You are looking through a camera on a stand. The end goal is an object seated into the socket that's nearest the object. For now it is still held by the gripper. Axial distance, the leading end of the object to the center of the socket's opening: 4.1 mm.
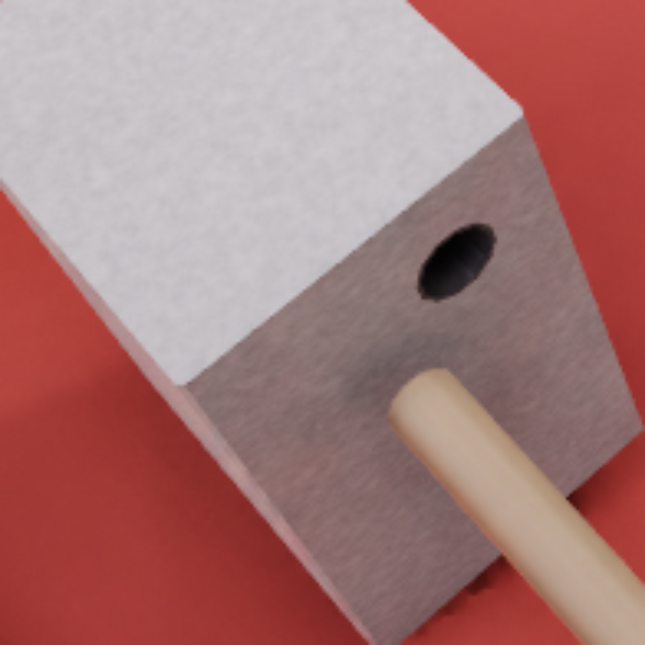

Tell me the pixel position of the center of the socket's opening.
(456, 262)
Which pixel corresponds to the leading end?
(416, 395)
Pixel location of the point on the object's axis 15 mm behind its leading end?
(525, 516)
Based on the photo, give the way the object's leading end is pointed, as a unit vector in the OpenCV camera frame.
[-0.67, -0.59, 0.46]
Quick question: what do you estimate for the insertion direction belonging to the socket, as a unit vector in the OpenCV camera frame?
[-0.67, -0.55, 0.51]
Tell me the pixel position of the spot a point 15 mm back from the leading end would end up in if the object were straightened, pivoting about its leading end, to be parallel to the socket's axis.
(524, 511)
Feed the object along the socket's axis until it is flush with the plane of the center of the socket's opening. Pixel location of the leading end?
(388, 364)
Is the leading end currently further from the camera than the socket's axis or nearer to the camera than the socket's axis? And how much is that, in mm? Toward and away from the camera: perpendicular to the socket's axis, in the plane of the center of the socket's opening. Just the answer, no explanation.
4.4 mm further
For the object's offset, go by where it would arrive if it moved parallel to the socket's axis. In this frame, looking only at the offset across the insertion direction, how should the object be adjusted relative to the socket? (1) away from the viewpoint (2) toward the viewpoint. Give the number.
2
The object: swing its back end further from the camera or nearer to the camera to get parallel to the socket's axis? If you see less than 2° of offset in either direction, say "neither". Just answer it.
nearer
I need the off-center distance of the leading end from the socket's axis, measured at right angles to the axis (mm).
11.0
